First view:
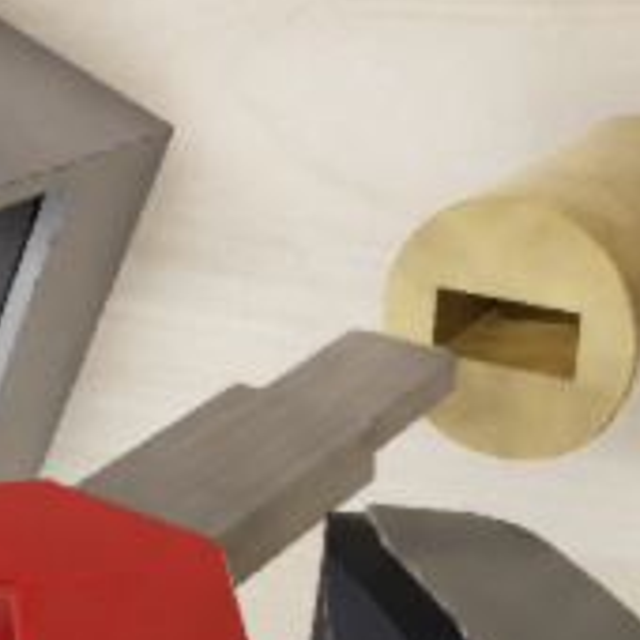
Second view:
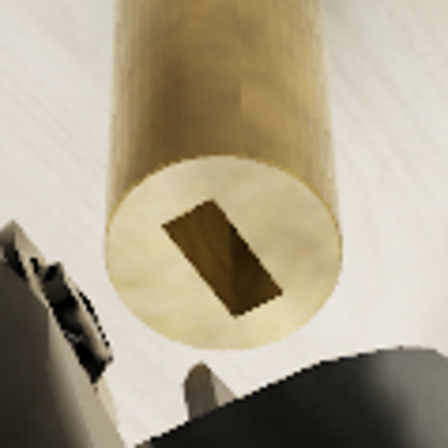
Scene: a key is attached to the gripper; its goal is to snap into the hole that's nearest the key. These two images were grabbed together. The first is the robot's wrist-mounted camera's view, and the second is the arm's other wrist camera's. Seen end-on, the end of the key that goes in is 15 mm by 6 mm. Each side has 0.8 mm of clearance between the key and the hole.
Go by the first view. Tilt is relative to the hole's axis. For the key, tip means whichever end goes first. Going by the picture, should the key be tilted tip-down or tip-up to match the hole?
tip-down

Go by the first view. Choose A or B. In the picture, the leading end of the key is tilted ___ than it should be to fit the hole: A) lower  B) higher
B

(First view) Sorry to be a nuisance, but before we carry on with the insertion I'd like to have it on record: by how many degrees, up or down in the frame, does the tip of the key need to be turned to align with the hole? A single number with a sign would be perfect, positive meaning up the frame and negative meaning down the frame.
-6°

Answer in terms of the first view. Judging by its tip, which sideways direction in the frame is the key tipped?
Right

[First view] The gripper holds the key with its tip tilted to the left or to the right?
The tip is tilted to the right.

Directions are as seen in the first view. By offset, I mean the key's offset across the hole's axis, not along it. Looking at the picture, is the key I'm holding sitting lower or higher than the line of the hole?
higher

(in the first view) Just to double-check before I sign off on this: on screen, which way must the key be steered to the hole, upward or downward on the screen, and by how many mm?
Downward, 3 mm

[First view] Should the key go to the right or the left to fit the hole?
It should go to the right.

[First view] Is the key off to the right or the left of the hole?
It's off to the left.

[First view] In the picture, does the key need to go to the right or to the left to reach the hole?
It needs to go to the right.
